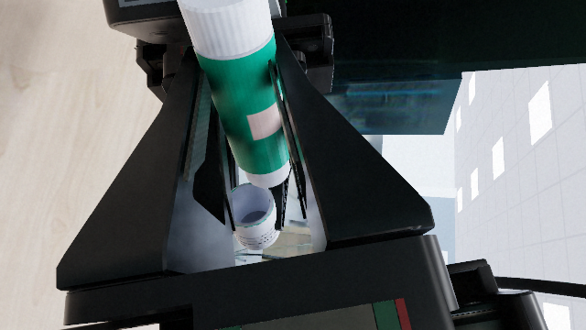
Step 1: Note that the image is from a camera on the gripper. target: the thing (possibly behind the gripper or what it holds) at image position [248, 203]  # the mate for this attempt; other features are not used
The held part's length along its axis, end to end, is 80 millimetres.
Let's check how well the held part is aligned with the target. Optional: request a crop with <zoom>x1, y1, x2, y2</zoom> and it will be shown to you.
<zoom>120, 0, 400, 280</zoom>
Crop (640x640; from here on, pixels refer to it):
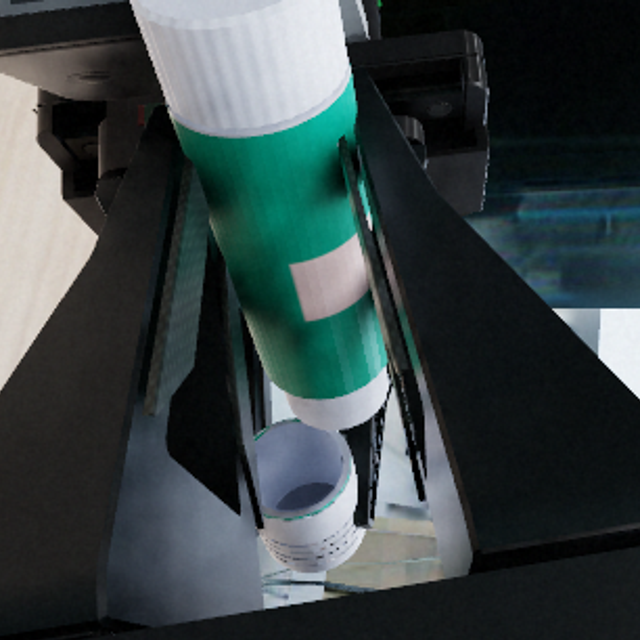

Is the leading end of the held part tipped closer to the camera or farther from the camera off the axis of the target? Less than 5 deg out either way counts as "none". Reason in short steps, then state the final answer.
If it were straight, the held part would be seen about 36° from end-on
It's seen about 38° from end-on
Its tail end leans 38 - 36 = 2° farther from the camera, so its leading end points closer to the camera
Answer: none

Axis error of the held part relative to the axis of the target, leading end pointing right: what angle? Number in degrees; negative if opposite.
1

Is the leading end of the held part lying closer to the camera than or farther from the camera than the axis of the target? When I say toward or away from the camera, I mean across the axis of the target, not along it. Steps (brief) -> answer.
Leading end at (337, 387), target at (293, 465)
Gap along the axis ≈ 19.8 mm
Pushed straight in, it lands at (350, 440)
Its miss has a component of 7.1 px farther from the camera
Scale that way ≈ 4.02 px/mm
Offset = 7.1 / 4.02 = 1.8 mm
Answer: Farther

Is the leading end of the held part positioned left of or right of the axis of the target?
Right

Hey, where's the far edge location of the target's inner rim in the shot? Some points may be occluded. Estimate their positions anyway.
(282, 425)

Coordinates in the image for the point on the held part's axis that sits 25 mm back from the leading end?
(314, 298)

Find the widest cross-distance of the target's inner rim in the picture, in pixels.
102

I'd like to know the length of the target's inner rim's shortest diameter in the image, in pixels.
86

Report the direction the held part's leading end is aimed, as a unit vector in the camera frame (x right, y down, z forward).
[0.10, 0.61, 0.79]

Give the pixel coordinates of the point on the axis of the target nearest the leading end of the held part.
(274, 414)

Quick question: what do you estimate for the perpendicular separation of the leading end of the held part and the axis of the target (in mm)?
13.1
